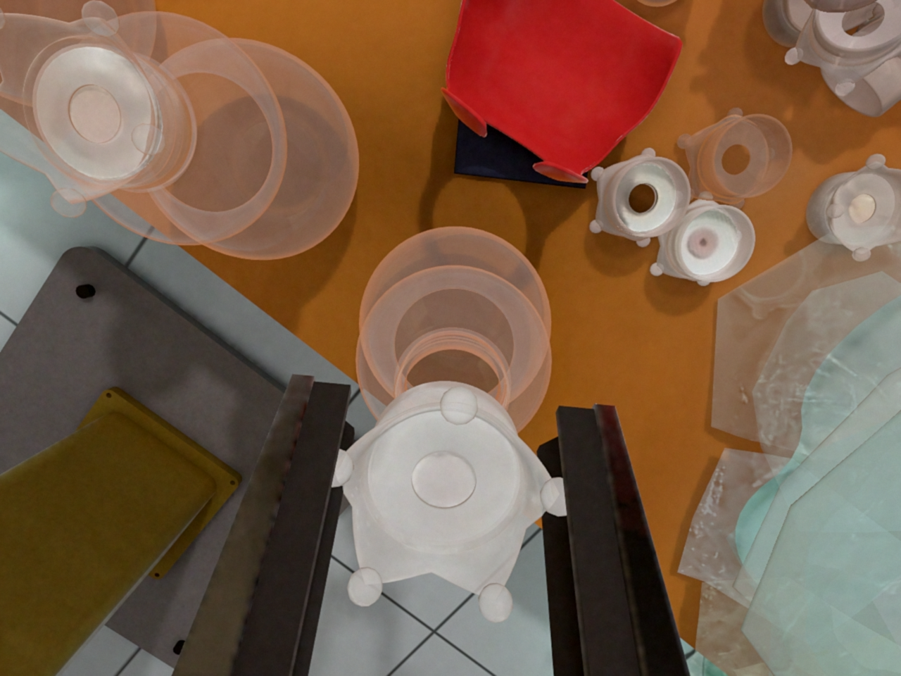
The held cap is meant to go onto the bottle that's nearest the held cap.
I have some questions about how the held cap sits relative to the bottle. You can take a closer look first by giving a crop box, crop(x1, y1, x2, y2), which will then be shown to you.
crop(310, 290, 610, 590)
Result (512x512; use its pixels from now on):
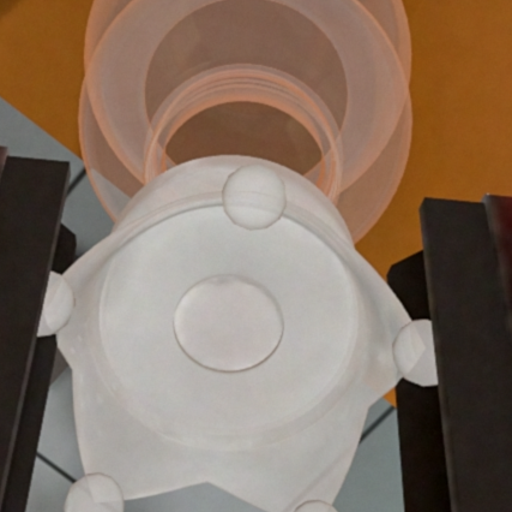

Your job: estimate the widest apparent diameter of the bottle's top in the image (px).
195 px

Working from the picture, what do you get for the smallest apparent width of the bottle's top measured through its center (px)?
180 px

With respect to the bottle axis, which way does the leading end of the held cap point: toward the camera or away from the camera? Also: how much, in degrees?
Away, 1 degree

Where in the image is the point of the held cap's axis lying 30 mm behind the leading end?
(226, 390)

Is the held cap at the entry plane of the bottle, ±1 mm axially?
No

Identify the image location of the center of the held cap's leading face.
(230, 275)

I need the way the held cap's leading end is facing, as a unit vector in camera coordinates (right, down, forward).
[0.01, -0.23, 0.97]

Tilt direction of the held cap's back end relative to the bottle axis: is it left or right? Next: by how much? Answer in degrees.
Right, 1 degree

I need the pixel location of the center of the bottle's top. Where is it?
(241, 183)

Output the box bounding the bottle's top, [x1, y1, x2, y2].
[144, 91, 338, 271]

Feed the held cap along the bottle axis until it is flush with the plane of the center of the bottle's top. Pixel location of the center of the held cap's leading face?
(235, 196)

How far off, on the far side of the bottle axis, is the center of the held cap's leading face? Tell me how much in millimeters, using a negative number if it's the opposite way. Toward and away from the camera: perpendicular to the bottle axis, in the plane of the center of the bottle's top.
+2.7
